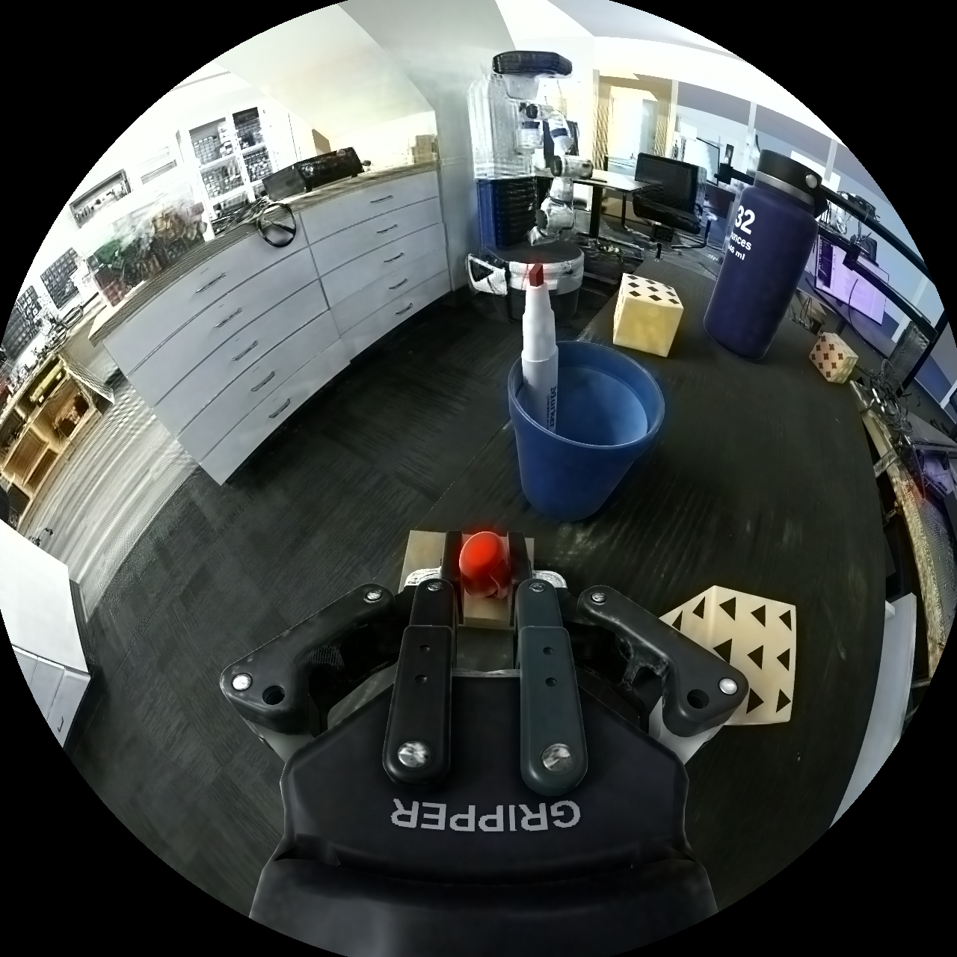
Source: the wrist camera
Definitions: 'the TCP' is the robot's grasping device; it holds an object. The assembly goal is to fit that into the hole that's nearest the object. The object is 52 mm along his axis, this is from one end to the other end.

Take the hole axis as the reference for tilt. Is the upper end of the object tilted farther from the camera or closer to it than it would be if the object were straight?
closer

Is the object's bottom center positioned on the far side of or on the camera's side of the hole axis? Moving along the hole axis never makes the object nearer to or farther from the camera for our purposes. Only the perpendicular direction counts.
Camera's side
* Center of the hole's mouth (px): [487, 577]
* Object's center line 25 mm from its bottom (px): [487, 568]
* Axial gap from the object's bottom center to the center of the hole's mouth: 2.6 mm
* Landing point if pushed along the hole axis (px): [488, 581]
